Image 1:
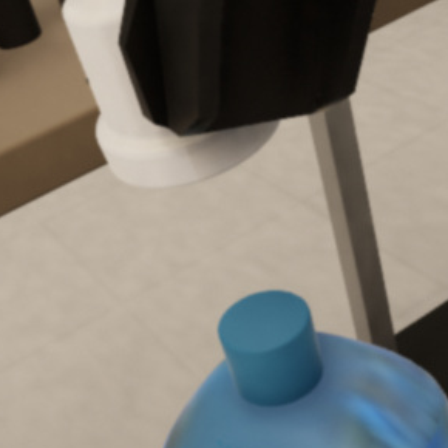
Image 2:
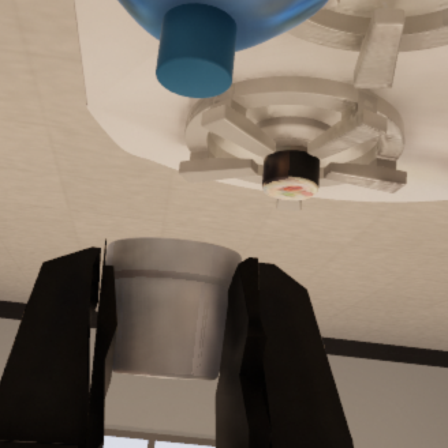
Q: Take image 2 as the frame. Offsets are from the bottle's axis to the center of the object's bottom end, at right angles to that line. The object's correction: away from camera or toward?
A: Toward the camera.

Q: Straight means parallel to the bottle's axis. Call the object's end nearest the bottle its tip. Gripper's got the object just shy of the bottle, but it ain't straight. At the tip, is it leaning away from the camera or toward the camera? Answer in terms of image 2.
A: Toward

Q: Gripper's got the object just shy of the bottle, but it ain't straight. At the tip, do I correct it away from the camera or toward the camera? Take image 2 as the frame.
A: Away

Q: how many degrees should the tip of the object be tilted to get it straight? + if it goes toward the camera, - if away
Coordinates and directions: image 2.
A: -5.1°
